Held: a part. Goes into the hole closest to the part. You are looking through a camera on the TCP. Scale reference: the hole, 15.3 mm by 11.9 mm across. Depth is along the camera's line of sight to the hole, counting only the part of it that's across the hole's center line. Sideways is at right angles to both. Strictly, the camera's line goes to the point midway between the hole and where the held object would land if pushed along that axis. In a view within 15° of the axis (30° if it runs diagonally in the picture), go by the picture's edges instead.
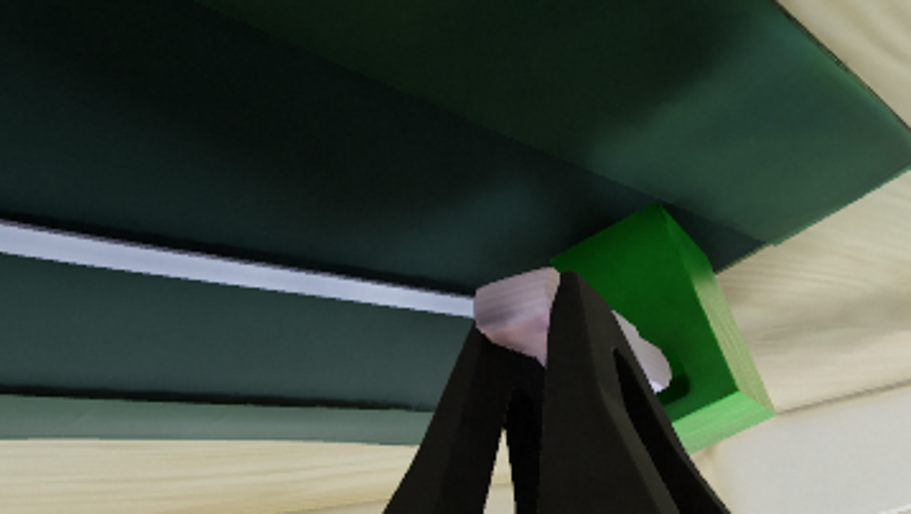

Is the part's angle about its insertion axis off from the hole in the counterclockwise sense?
No.
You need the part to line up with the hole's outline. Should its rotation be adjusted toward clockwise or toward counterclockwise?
It should be adjusted toward counterclockwise.
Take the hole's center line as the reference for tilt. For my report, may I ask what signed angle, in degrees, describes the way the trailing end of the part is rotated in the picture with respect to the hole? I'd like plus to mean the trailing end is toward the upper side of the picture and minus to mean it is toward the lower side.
+2°
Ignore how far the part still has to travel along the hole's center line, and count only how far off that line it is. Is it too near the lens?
No
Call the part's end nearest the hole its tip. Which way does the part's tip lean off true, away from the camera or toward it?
Toward
